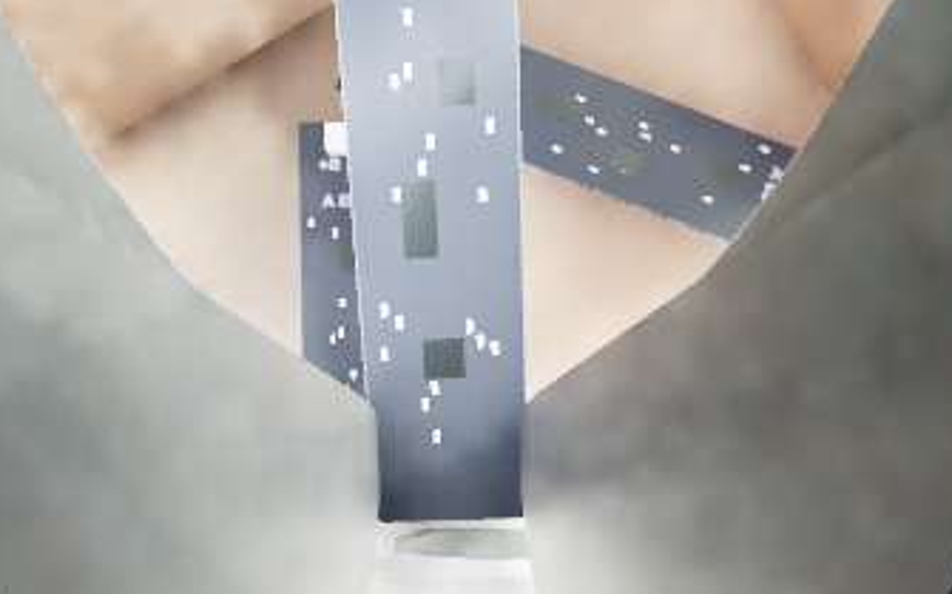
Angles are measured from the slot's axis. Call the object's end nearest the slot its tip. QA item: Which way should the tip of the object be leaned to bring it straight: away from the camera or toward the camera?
The tip should be leaned 2° away from the camera.
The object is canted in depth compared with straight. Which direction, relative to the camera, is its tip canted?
Toward the camera
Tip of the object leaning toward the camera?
Yes
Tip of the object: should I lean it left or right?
Left.
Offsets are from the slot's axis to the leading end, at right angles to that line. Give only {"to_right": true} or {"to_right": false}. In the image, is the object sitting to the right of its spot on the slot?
{"to_right": false}
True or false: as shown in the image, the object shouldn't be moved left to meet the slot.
True
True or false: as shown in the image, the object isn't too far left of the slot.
False
